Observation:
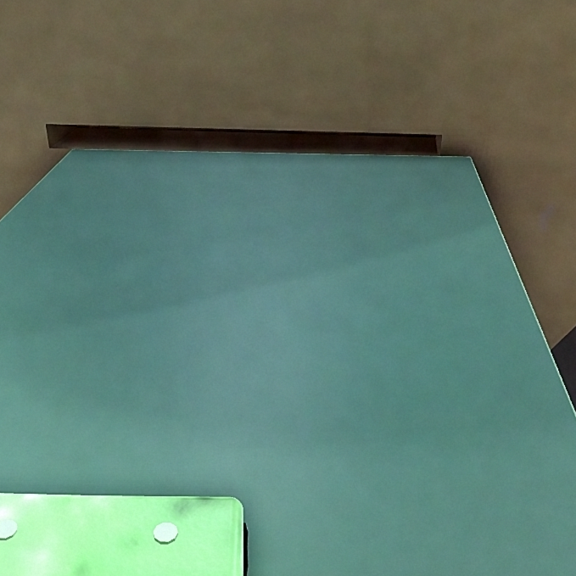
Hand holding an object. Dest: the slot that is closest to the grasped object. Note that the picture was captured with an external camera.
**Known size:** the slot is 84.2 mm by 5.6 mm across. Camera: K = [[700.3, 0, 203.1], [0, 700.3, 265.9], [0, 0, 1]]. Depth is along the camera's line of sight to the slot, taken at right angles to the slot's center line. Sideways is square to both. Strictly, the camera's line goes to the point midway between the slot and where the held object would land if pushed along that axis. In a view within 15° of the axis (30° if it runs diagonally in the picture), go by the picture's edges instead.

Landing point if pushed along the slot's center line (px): (265, 147)
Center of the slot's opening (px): (230, 142)
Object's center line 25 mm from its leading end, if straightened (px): (235, 203)
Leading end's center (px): (261, 156)
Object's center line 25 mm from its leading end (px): (244, 207)
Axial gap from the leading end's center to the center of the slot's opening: 5.6 mm
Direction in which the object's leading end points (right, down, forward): [0.18, -0.48, 0.86]
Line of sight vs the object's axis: 21.1°
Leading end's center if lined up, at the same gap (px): (224, 150)
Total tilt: 3.7°
